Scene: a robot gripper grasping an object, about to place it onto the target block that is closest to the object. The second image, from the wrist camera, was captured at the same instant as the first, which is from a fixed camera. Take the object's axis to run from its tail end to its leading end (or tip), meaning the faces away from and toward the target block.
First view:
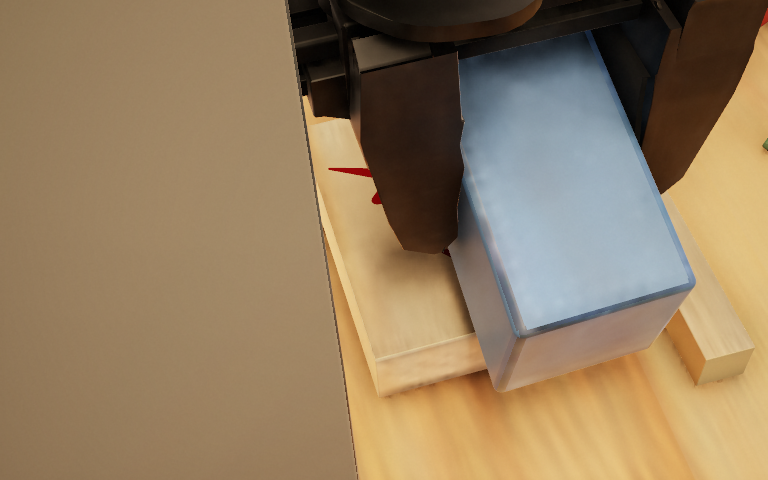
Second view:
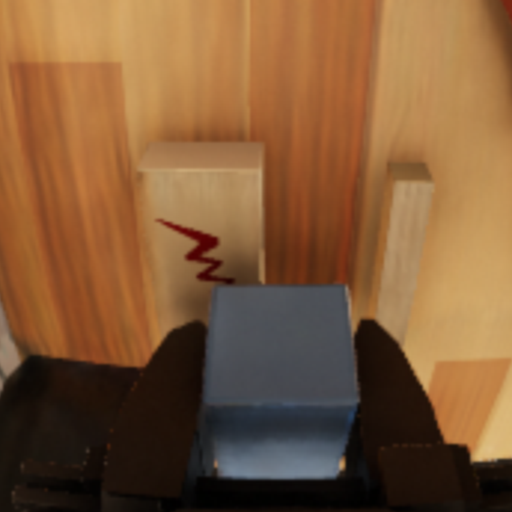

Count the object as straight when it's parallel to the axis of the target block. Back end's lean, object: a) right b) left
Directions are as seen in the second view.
a
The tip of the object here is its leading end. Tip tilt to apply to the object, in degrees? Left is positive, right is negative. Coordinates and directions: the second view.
-2°
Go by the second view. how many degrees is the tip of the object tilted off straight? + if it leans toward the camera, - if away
+14°
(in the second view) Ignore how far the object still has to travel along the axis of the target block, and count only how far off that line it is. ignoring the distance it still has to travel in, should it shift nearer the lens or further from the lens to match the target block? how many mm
nearer the lens, 14.0 mm
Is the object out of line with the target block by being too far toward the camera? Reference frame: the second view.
No
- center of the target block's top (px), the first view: (402, 216)
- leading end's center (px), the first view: (519, 221)
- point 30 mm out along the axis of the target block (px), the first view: (398, 113)
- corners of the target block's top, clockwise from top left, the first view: (296, 125), (425, 94), (524, 321), (374, 362)
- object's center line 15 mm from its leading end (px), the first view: (533, 186)
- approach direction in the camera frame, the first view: [0.04, 0.58, 0.81]
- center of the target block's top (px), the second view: (205, 275)
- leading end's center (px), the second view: (277, 350)
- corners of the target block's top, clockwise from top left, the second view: (135, 169), (262, 170), (264, 358), (162, 355)
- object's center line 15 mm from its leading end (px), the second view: (277, 404)
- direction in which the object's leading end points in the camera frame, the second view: [0.00, -0.66, 0.75]
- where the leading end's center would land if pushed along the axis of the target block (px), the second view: (278, 321)
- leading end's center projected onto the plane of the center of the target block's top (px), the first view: (515, 254)
